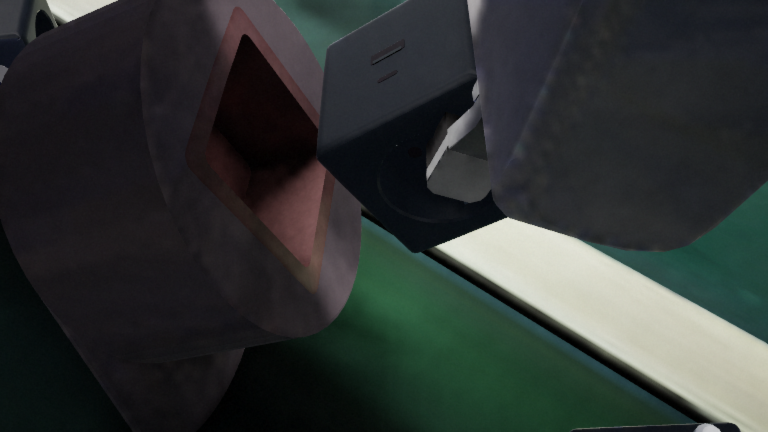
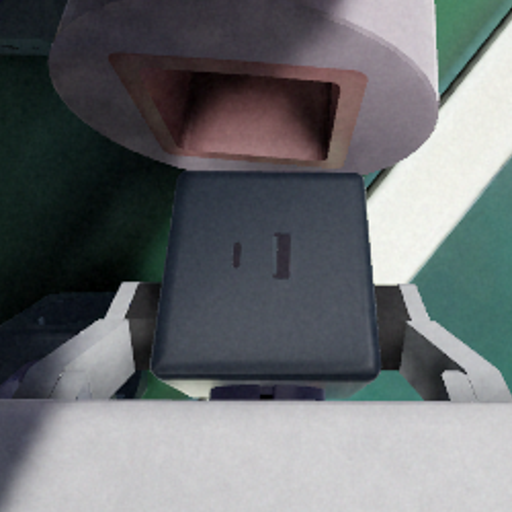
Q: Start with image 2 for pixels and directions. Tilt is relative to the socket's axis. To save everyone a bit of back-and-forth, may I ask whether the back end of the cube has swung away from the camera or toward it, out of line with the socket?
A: Toward

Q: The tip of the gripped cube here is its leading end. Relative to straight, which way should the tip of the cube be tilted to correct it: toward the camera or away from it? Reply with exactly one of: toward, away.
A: toward

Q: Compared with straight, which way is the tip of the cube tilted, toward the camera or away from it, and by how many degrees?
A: Away from the camera, 8°

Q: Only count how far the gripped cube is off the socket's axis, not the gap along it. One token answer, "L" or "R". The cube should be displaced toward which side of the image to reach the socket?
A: L

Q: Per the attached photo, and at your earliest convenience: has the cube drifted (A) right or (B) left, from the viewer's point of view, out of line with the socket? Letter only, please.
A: A

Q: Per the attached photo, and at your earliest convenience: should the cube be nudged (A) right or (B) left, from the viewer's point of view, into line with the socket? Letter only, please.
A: B

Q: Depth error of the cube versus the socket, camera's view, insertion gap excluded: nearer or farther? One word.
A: farther

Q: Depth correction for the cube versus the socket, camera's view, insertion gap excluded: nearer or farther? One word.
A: nearer

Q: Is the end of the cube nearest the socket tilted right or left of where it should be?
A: left

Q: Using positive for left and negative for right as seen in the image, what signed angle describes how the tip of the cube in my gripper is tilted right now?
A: 4°

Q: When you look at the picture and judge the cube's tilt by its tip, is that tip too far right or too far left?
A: The tip is too far left.
